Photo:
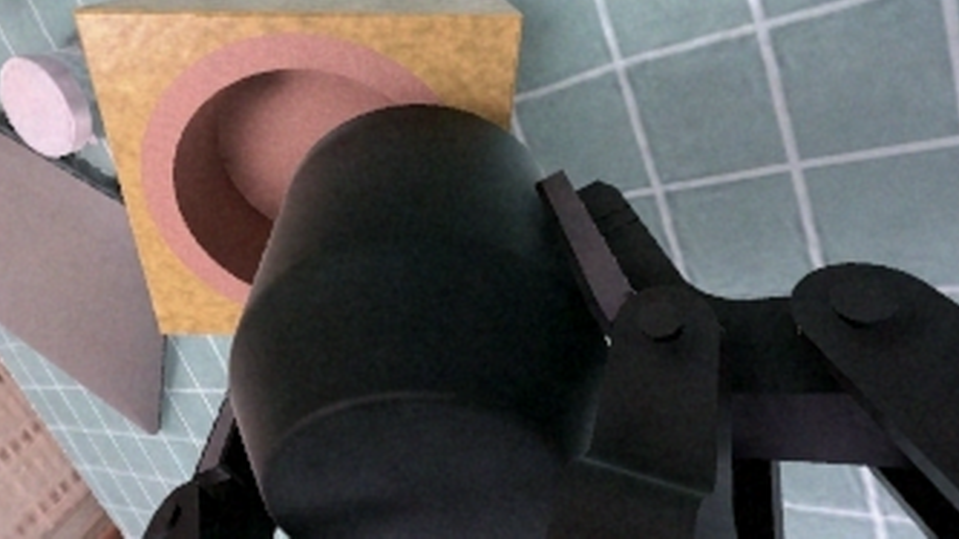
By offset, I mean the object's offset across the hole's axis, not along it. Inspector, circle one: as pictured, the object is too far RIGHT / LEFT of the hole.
Right
